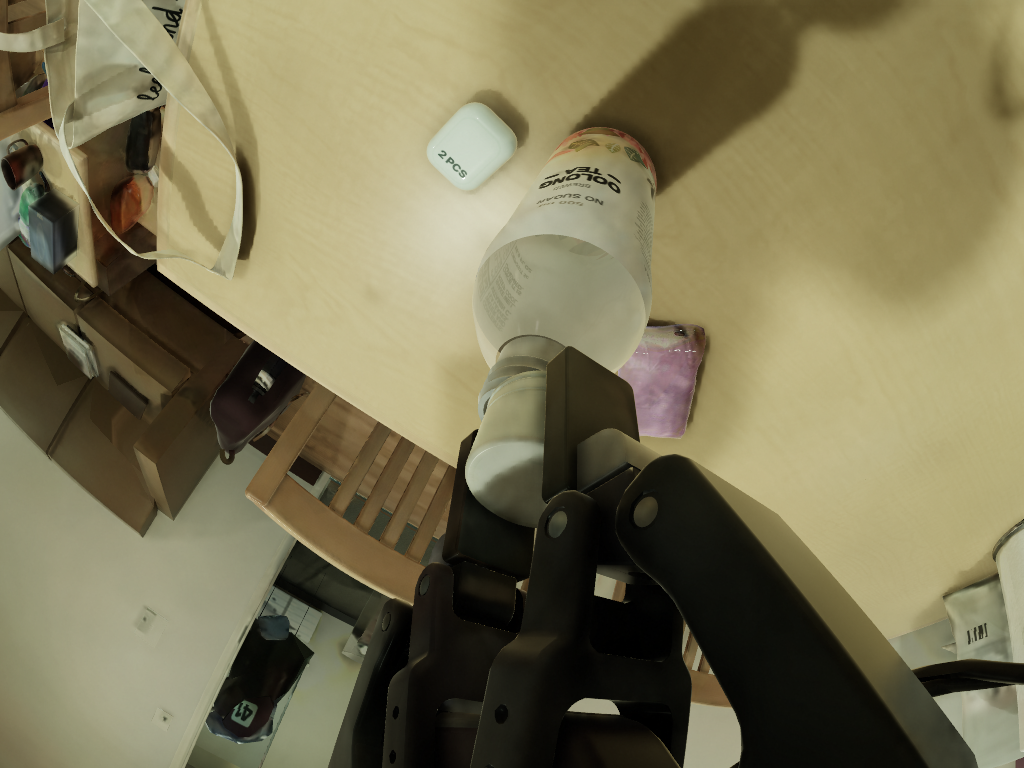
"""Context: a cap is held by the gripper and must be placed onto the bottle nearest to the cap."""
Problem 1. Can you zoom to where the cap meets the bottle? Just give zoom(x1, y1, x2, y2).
zoom(410, 330, 660, 580)
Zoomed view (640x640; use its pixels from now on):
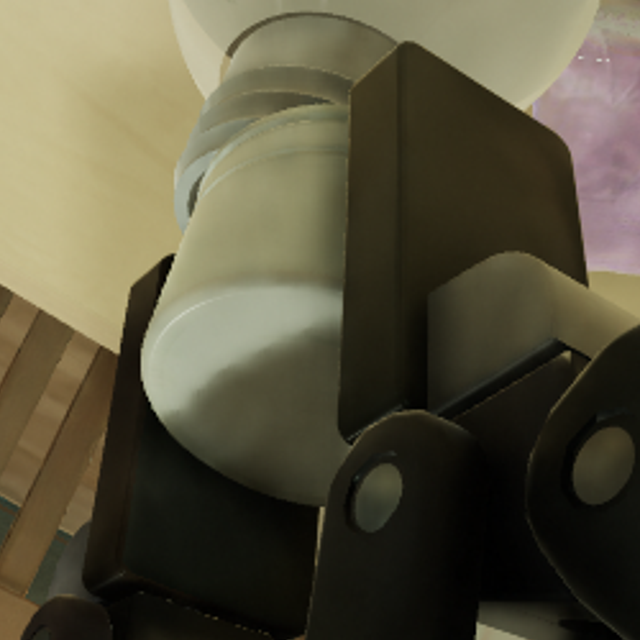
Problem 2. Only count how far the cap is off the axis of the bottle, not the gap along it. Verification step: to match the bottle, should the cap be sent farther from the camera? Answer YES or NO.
YES
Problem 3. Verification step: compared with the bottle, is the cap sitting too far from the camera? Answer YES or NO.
NO
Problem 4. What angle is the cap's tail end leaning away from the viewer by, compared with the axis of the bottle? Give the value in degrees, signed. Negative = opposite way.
-6.3
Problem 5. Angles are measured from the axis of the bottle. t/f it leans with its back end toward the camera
true
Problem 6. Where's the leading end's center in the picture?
(355, 232)
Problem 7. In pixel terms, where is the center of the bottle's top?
(283, 228)
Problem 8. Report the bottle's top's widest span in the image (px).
231
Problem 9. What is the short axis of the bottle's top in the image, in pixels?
148
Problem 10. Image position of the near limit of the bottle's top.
(306, 151)
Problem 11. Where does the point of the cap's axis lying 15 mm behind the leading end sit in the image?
(326, 340)
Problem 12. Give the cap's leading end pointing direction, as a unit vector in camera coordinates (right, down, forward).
[0.23, -0.60, 0.76]
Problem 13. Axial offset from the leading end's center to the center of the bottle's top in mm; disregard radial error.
5 mm
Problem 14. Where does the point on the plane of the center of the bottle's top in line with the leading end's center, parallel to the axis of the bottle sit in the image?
(365, 197)
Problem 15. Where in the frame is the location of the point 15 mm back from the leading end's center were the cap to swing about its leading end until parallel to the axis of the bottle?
(320, 350)
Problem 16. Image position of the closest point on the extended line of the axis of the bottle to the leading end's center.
(272, 262)
